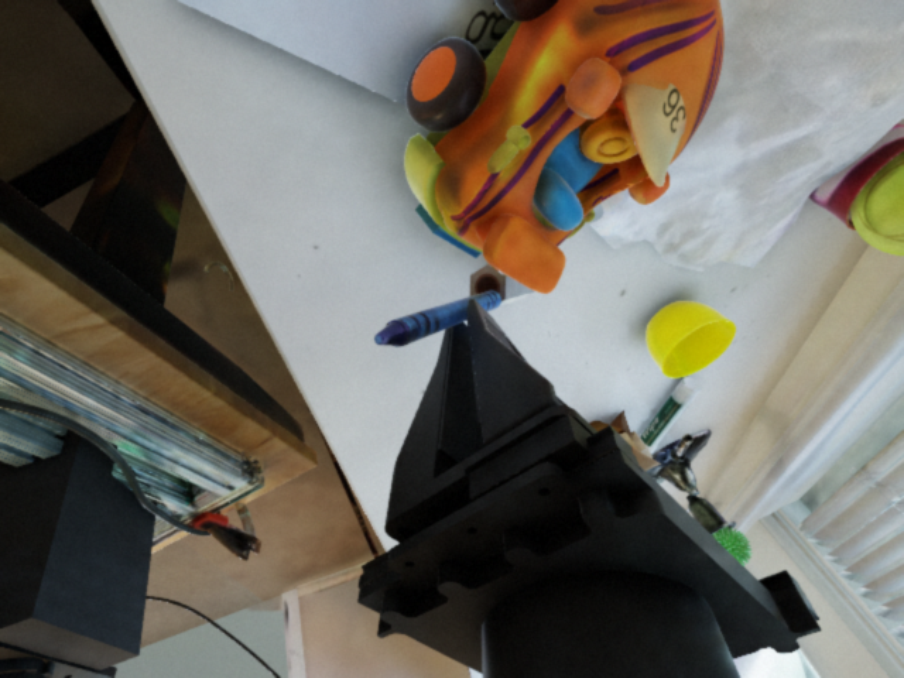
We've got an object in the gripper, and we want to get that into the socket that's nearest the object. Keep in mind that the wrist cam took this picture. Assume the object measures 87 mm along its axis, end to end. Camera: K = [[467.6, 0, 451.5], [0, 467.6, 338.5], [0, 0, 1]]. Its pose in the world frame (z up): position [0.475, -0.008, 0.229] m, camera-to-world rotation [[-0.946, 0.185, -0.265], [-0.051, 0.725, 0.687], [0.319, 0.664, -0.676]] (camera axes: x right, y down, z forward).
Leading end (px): [492, 299]
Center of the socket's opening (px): [487, 287]
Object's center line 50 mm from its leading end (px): [439, 318]
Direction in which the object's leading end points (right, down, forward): [0.45, -0.20, 0.87]
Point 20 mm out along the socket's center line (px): [467, 291]
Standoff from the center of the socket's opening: 2.1 mm
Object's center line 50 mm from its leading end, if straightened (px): [436, 314]
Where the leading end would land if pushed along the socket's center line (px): [494, 299]
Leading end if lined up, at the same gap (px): [485, 287]
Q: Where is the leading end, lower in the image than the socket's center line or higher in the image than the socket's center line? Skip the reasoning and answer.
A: Lower
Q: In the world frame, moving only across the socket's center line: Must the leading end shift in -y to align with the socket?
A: Yes
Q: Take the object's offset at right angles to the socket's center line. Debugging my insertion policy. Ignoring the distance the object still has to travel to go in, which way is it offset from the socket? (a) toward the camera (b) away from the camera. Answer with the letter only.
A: a
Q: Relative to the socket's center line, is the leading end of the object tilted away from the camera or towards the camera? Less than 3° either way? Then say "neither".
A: neither
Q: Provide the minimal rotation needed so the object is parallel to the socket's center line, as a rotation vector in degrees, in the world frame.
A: [1, 2, 0]
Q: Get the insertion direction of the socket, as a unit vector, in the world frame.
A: [-0.71, 0.44, -0.55]
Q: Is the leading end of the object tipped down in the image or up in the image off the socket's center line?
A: Up
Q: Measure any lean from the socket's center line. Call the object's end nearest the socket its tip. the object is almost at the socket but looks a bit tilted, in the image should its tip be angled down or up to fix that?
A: its tip should be angled down.
